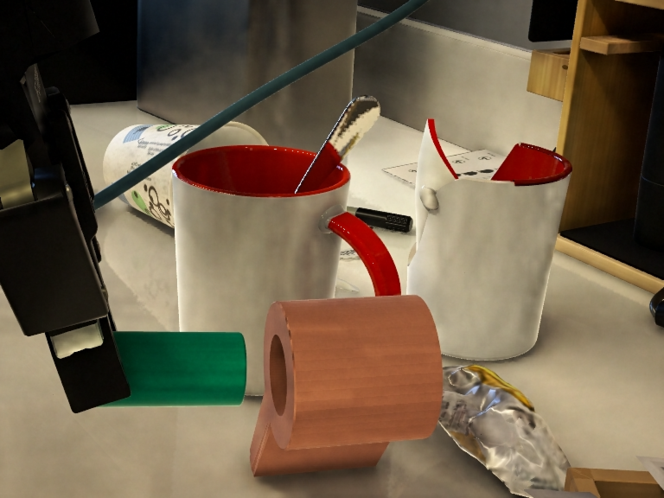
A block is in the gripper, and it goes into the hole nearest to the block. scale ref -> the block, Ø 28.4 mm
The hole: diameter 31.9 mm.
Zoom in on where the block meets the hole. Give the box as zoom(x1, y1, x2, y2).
zoom(90, 260, 320, 490)
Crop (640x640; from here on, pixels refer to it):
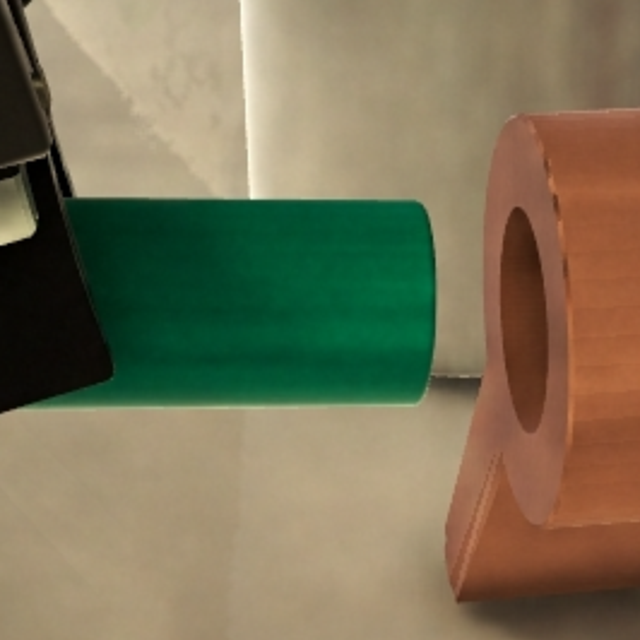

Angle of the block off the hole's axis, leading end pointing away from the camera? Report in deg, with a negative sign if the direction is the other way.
0

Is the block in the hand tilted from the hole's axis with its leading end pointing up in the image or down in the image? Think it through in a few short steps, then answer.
Leading end at (420, 303)
30 mm back along its center line: (202, 302)
If it were straight, that would be at (202, 316)
The difference has a component of 14.1 px up in the image
At about 7.39 px/mm, that's 14.1 / 7.39 = 1.9 mm
Its rear end leans asin(1.9 / 30) = 4° that way, so its leading end points down in the image
Answer: Down

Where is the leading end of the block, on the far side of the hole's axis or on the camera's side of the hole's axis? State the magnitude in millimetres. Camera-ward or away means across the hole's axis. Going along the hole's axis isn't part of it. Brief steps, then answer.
Leading end at (420, 303), hole at (523, 320)
Gap along the axis ≈ 14.9 mm
Pushed straight in, it lands at (526, 296)
Its miss has a component of 4.3 px towards the camera
Scale that way ≈ 1.46 px/mm
Offset = 4.3 / 1.46 = 2.9 mm
Answer: Camera's side, 2.9 mm

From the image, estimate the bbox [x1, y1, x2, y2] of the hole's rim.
[499, 206, 548, 434]

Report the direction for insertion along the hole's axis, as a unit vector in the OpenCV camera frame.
[0.97, -0.03, 0.26]
